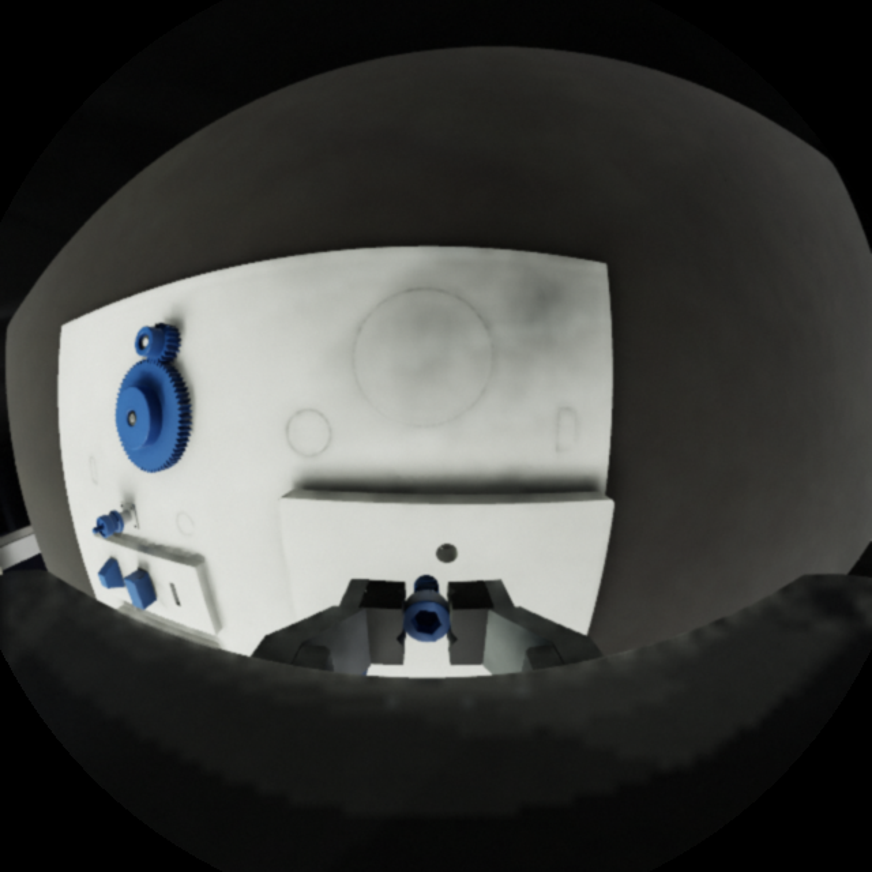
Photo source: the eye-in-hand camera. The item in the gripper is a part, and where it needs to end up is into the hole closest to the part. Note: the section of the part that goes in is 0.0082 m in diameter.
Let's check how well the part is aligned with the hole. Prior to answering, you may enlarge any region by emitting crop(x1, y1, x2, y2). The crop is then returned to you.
crop(340, 500, 510, 670)
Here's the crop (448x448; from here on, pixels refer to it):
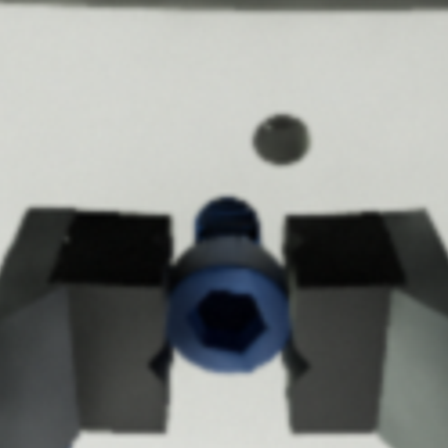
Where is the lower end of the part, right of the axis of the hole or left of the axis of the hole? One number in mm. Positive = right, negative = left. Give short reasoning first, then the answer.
Leading end at (227, 225), hole at (282, 140)
Gap along the axis ≈ 31.7 mm
Pushed straight in, it lands at (232, 121)
Its miss has a component of 49.2 px left
Scale that way ≈ 6.29 px/mm
Offset = 49.2 / 6.29 = 7.8 mm
=> -7.8
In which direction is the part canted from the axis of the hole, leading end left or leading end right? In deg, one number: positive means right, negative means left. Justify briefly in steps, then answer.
Leading end at (227, 225)
20 mm back along its center line: (225, 288)
If it were straight, that would be at (222, 319)
The difference has a component of 4.7 px right
At about 9.51 px/mm, that's 4.7 / 9.51 = 0.5 mm
Its rear end leans asin(0.5 / 20) = 1° that way, so its leading end points left
=> -1
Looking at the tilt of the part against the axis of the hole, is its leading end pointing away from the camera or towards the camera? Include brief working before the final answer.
Leading end at (227, 225)
20 mm back along its center line: (225, 288)
If it were straight, that would be at (222, 319)
The difference has a component of 29.1 px towards the camera
At about 7.16 px/mm, that's 29.1 / 7.16 = 4.1 mm
Its rear end leans asin(4.1 / 20) = 12° that way, so its leading end points away from the camera
=> away
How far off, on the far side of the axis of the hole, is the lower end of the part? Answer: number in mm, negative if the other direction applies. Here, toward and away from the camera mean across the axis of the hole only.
-3.6
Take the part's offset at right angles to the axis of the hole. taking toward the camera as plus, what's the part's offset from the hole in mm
+3.6 mm
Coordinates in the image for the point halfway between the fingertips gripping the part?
(227, 263)
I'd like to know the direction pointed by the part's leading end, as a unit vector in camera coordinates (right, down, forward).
[-0.02, 0.09, 1.00]
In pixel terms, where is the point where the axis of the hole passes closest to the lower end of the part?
(289, 247)
